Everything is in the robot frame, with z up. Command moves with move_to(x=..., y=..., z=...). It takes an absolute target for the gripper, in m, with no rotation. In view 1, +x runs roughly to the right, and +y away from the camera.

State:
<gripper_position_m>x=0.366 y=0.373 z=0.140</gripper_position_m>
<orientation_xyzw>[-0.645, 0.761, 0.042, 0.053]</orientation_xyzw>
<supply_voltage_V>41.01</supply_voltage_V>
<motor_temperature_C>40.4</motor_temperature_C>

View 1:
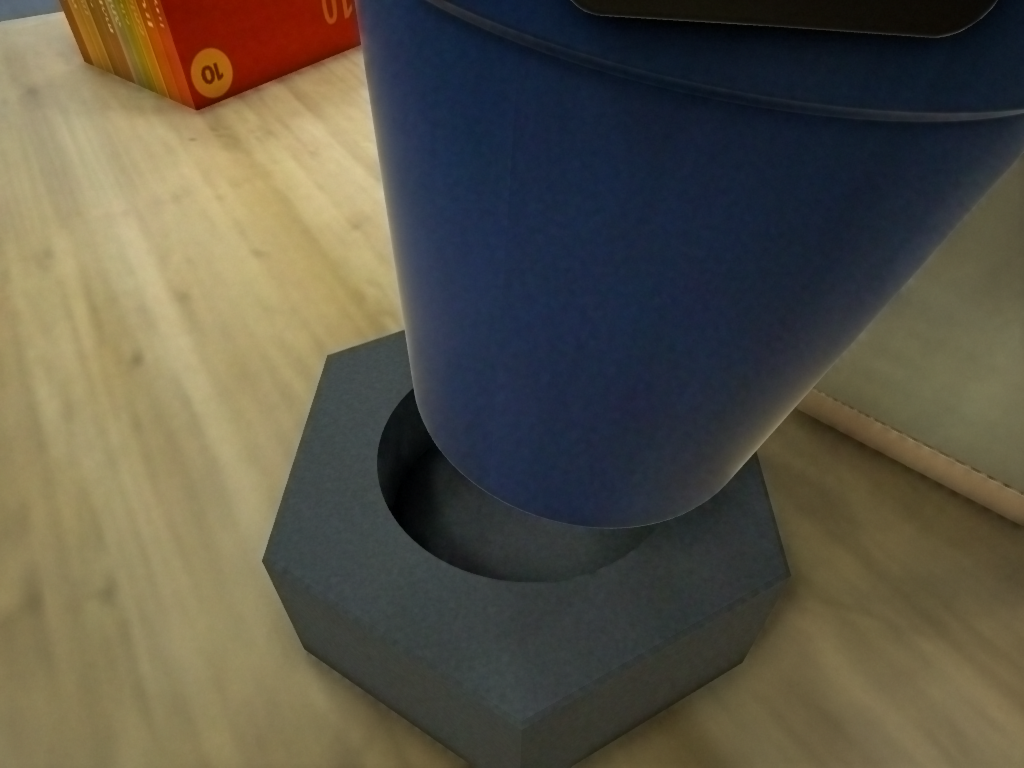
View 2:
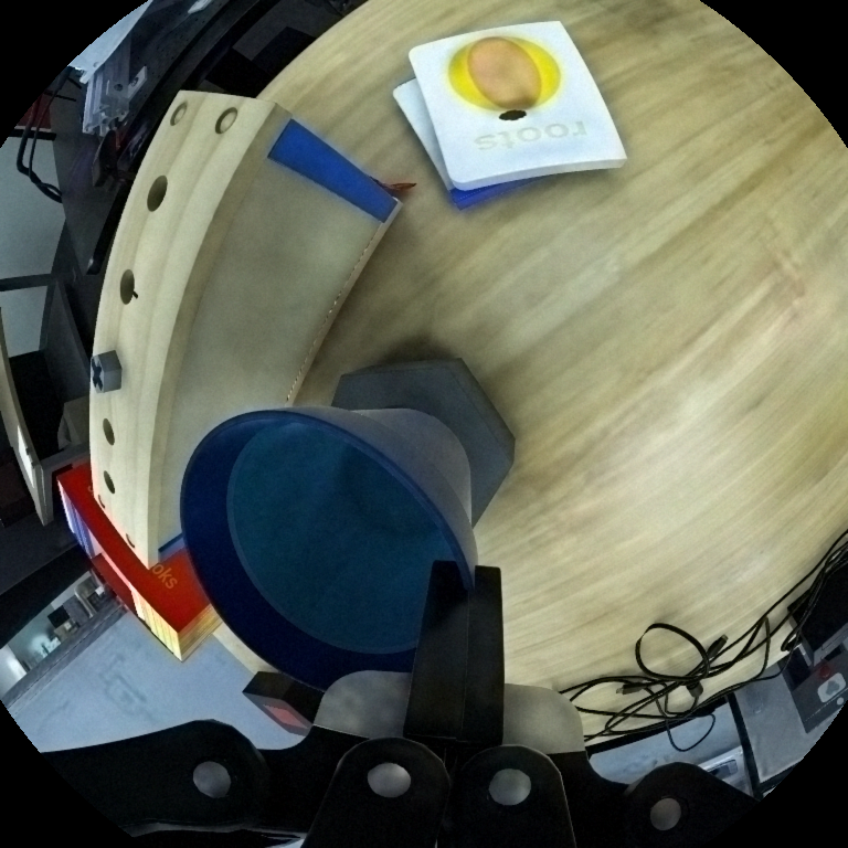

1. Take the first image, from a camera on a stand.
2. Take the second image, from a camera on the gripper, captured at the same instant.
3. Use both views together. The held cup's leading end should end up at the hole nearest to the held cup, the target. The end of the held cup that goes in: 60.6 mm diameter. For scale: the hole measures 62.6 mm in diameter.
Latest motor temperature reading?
40.4 C
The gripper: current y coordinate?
0.373
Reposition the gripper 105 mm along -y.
move_to(x=0.366, y=0.268, z=0.140)
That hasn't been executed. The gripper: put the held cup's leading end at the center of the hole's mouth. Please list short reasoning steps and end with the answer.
Now at x=0.366 y=0.373 z=0.140
Move by x=-0.009 y=0.012 z=-0.031
x: 0.366 - 0.009 = 0.357
y: 0.373 + 0.012 = 0.385
z: 0.140 - 0.031 = 0.109
Final answer: move_to(x=0.357, y=0.385, z=0.109)
